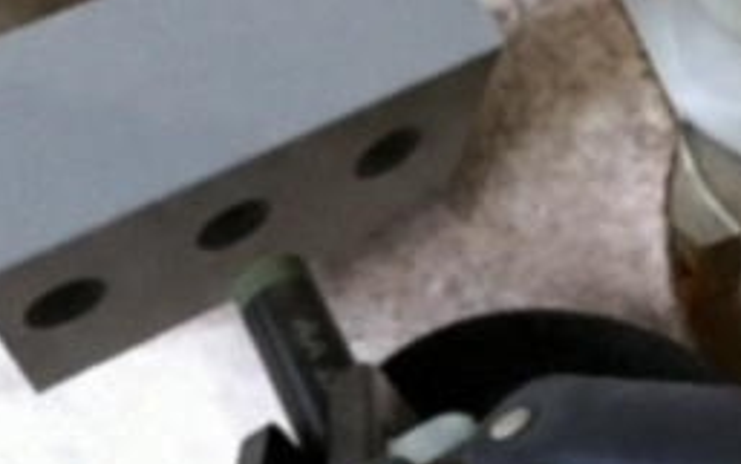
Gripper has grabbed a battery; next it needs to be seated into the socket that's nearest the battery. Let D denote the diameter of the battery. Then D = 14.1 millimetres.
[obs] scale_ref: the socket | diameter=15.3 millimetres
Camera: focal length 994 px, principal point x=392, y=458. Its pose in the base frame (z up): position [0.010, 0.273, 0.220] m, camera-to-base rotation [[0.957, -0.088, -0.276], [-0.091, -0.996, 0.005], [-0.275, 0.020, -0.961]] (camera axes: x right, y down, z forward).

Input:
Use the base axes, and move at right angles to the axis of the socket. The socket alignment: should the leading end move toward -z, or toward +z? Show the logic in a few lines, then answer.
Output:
Move to the right ≈ -0.6 mm, along [0.86, 0.43, -0.26]
Move away from the viewer ≈ 8.1 mm, along [-0.23, -0.12, -0.97]
z: -0.6 × -0.26 + 8.1 × -0.97 = -7.7 mm
=> -z

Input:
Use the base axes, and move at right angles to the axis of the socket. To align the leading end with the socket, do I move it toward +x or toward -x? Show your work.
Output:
Move to the right ≈ -0.6 mm, along [0.86, 0.43, -0.26]
Move away from the viewer ≈ 8.1 mm, along [-0.23, -0.12, -0.97]
x: -0.6 × 0.86 + 8.1 × -0.23 = -2.4 mm
=> -x

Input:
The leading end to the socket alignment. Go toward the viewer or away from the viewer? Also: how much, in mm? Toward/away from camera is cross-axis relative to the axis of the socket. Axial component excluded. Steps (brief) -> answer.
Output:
Leading end at x=267, y=275, socket at x=234, y=225
Gap along the axis ≈ 14.1 mm
Pushed straight in, it lands at x=227, y=207
Its miss has a component of 19.2 px toward the viewer
Scale that way ≈ 2.37 px/mm
Offset = 19.2 / 2.37 = 8.1 mm
=> 8.1 mm away

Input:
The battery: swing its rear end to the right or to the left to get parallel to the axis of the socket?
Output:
right

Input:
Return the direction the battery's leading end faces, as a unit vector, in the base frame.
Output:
[-0.42, 0.87, -0.26]

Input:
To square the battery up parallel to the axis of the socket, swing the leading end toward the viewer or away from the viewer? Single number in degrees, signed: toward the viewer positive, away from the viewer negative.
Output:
14

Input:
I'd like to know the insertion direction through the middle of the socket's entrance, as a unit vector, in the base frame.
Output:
[-0.45, 0.90, 0.00]
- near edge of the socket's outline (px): x=224, y=209
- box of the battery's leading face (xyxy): [229, 246, 306, 301]
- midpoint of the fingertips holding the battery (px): x=345, y=445
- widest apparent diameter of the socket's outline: 85 px
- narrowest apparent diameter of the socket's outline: 35 px
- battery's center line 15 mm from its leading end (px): x=300, y=345
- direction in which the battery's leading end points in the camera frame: [-0.41, -0.84, 0.37]
